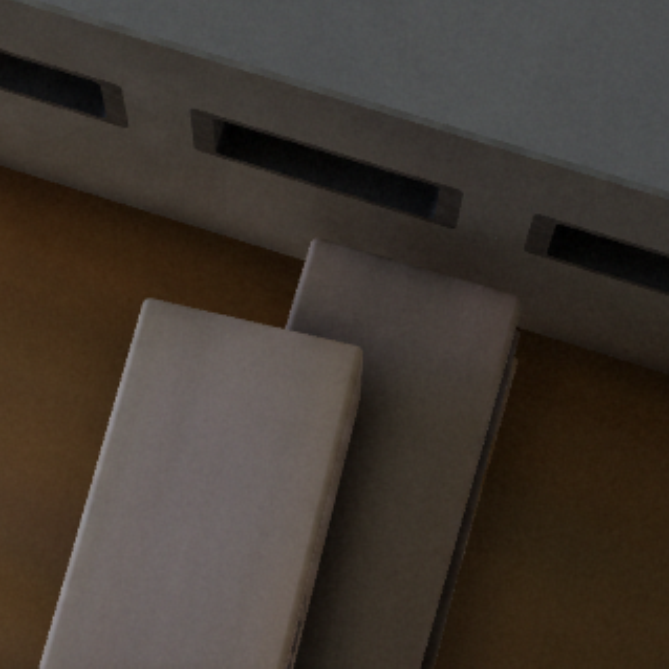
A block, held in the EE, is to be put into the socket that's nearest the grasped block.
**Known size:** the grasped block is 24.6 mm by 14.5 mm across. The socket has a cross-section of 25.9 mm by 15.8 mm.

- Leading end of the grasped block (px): [254, 345]
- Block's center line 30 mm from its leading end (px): [186, 599]
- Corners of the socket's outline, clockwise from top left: [212, 117], [440, 187], [434, 220], [215, 152]
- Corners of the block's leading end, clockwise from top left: [144, 293], [365, 345], [361, 395], [148, 345]
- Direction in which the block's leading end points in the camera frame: [0.27, -0.85, 0.45]
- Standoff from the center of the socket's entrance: 21.2 mm
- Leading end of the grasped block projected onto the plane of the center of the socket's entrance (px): [311, 167]
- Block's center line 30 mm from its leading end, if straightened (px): [169, 606]
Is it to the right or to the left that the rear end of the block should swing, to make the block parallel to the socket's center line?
Left
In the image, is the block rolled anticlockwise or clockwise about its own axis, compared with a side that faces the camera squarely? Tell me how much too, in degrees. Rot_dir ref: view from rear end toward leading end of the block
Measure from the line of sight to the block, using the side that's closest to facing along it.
Anticlockwise, 6°
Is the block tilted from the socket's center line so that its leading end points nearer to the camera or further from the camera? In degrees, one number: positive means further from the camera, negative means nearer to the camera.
12
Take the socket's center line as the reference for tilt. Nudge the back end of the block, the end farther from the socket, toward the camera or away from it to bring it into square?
Away from it
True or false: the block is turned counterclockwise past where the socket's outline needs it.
True
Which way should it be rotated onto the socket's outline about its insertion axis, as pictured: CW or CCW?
CW
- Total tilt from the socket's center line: 12°
